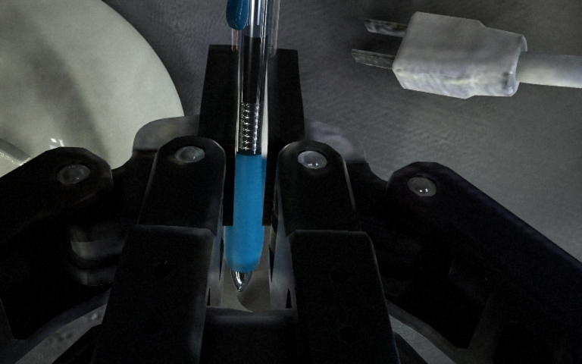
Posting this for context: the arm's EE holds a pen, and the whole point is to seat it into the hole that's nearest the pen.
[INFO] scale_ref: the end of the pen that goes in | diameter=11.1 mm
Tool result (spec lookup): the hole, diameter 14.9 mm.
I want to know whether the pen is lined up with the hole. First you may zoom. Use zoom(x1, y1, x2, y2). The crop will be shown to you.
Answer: zoom(180, 200, 320, 340)
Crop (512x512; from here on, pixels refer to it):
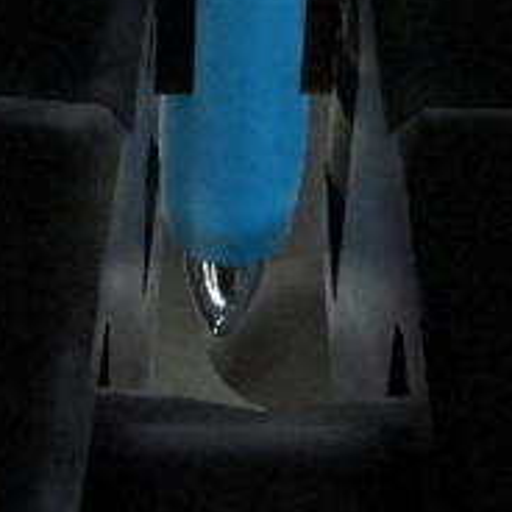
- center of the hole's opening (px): (296, 334)
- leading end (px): (222, 323)
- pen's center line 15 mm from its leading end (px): (228, 196)
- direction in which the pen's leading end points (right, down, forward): [-0.08, 0.76, 0.64]
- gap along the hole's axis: 2 mm
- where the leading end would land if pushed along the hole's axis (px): (222, 334)
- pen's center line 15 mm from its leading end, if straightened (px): (224, 212)
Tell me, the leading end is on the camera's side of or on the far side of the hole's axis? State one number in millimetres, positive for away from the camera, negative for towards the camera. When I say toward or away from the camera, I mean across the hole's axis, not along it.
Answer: 0
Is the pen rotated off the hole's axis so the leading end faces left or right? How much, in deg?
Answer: 0.9° left
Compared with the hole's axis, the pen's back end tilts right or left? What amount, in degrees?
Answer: 0.9° right
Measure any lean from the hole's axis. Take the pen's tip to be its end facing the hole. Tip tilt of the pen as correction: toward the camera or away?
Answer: As correction, the tip should be tilted 6.2° away from the camera.
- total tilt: 6.3°
